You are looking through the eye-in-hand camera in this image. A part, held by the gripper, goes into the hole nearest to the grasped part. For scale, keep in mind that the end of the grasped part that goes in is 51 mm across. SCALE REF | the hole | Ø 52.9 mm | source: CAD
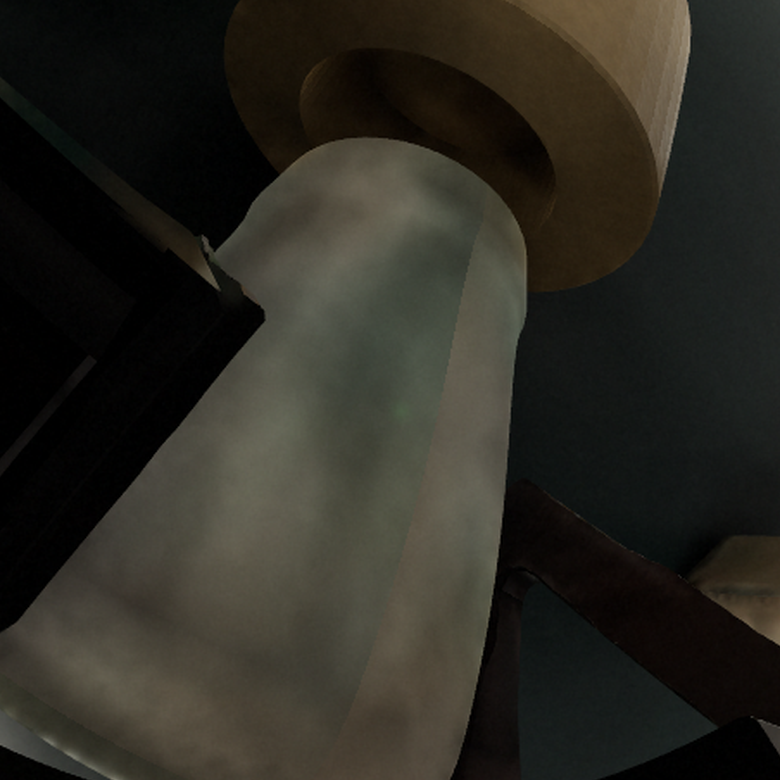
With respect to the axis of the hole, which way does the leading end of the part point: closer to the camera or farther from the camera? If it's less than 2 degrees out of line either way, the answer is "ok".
farther
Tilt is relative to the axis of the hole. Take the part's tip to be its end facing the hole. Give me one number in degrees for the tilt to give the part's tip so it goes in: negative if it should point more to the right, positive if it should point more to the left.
-3.6°
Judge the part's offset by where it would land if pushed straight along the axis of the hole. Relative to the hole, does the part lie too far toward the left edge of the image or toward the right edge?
It lies too far toward the right edge.
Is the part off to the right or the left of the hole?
It's off to the right.
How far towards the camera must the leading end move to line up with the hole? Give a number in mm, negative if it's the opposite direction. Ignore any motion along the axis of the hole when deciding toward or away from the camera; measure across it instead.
0
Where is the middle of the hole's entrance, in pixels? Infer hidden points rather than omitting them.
[421, 157]
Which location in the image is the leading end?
[395, 245]
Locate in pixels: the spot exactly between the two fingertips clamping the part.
[343, 412]
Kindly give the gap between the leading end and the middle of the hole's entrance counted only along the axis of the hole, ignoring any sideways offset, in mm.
19 mm
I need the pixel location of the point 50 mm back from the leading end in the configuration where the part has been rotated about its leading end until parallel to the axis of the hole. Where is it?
[244, 501]
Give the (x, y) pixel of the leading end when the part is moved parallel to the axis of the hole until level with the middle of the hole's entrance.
[438, 165]
